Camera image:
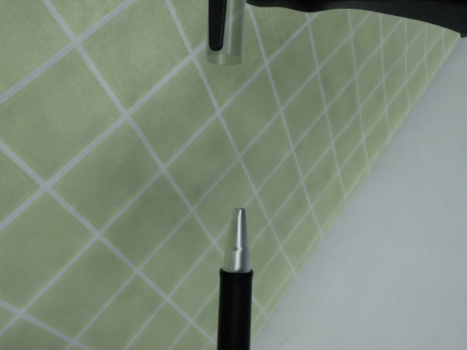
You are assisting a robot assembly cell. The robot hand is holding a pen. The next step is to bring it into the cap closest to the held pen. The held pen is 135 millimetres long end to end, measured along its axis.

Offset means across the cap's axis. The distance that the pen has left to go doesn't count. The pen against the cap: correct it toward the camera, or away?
away
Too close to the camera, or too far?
Too close.
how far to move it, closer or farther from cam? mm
farther, 2.1 mm
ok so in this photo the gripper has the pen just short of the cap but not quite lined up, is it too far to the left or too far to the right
too far to the right
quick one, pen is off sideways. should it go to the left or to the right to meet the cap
to the left
